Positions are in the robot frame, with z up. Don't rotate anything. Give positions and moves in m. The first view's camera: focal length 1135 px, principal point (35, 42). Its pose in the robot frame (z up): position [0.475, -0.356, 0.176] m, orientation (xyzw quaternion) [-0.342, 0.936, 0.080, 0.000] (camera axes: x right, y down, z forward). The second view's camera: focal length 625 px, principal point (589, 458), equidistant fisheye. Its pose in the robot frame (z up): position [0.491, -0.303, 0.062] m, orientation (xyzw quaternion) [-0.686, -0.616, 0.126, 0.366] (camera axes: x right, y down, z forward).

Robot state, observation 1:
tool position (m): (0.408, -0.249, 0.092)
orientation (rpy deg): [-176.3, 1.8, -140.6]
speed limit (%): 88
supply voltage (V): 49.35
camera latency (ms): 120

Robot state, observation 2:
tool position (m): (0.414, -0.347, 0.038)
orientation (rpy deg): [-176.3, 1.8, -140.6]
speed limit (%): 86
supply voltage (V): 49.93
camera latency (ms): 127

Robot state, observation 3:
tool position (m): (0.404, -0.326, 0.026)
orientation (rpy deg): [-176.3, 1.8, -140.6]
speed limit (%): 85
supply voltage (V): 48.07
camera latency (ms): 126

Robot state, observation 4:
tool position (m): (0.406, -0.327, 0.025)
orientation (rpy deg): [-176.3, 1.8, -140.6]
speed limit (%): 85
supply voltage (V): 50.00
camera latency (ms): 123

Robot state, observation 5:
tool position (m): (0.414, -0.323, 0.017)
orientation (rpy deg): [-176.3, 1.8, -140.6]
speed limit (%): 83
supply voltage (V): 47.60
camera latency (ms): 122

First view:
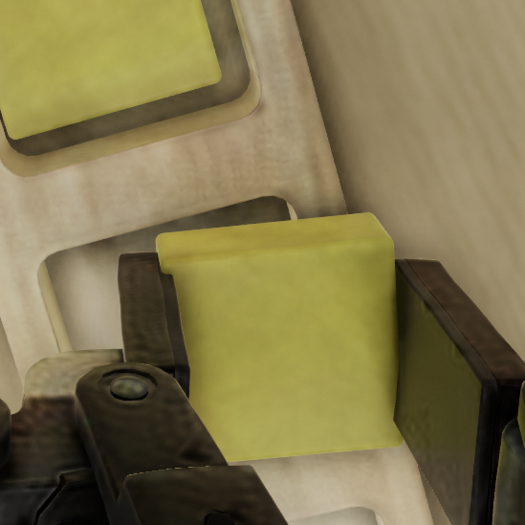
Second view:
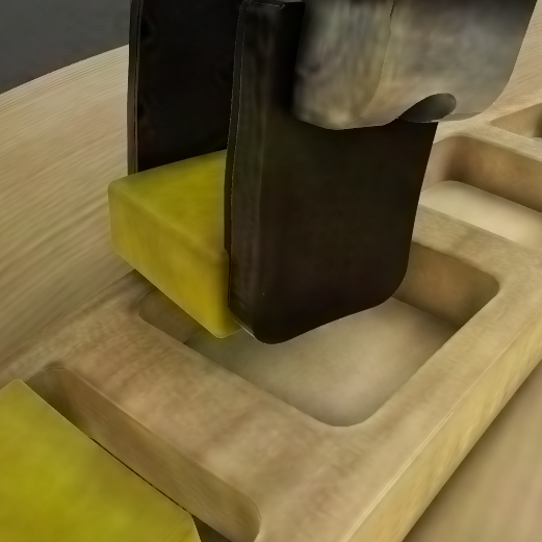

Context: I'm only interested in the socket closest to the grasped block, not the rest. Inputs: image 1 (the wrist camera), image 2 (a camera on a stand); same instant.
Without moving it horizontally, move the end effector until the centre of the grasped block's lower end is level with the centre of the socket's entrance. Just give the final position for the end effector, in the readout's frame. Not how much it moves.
(0.414, -0.323, 0.015)
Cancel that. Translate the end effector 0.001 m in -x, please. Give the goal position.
(0.413, -0.323, 0.017)
